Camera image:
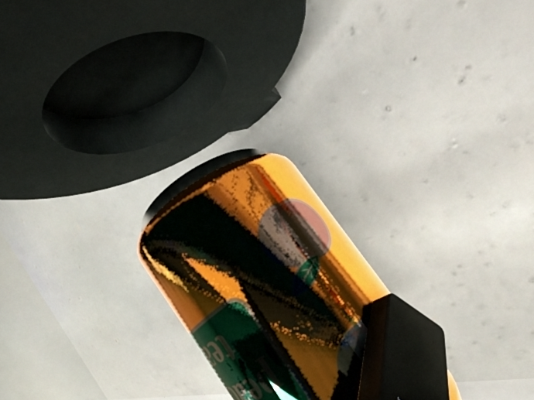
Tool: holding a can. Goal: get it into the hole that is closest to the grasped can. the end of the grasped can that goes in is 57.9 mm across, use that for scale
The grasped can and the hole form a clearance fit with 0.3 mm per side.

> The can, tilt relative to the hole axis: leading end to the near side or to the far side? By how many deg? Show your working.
If it were straight, the can would be seen about 78° from end-on
It's seen about 68° from end-on
Its tail end leans 78 - 68 = 10° to the near side, so its leading end points to the far side
=> 10 deg to the far side
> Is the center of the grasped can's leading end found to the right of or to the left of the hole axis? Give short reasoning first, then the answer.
Leading end at (211, 196), hole at (148, 104)
Gap along the axis ≈ 36.0 mm
Pushed straight in, it lands at (152, 102)
Its miss has a component of 3.3 px right
Scale that way ≈ 3.12 px/mm
Offset = 3.3 / 3.12 = 1.1 mm
=> Right
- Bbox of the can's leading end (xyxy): [138, 146, 270, 239]
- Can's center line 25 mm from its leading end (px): (253, 256)
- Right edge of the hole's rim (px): (227, 67)
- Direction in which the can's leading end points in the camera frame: [-0.59, -0.80, 0.08]
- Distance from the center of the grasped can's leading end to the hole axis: 1.1 mm
